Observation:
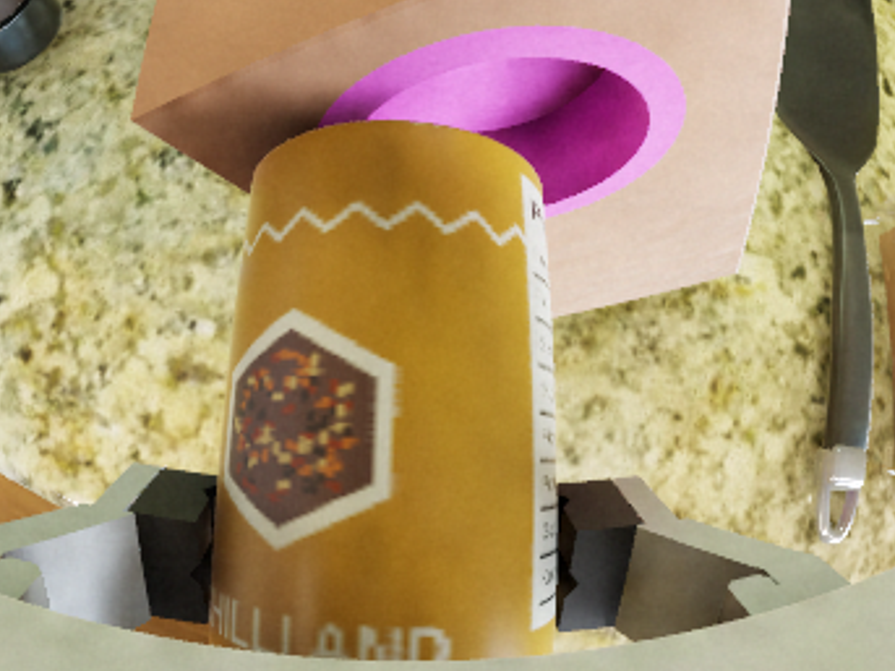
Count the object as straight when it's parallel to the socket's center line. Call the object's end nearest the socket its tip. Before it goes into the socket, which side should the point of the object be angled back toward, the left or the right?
It should be angled back toward the left.
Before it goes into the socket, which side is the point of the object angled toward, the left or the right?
It's angled toward the right.
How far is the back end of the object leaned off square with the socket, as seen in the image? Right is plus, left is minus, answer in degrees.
-5.4°
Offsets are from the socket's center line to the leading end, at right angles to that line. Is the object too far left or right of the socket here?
left
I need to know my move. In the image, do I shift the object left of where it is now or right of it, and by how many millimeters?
Right of it, 18.7 mm
